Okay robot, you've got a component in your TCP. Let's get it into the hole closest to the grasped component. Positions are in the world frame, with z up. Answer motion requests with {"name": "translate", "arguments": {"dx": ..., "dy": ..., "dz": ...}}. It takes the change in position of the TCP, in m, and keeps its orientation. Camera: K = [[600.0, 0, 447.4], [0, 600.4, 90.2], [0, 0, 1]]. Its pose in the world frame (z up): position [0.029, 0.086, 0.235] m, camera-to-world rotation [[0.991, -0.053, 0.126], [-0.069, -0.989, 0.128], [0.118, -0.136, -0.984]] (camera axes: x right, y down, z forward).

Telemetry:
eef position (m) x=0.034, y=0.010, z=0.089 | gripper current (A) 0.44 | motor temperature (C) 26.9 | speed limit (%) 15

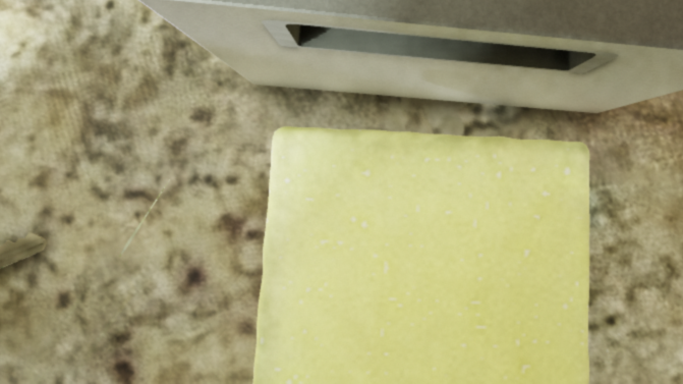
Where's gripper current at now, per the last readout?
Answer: 0.44 A

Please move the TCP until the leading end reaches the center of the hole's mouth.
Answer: {"name": "translate", "arguments": {"dx": 0.004, "dy": 0.020, "dz": -0.002}}

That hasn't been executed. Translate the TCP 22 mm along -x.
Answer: {"name": "translate", "arguments": {"dx": -0.022, "dy": 0.000, "dz": 0.000}}
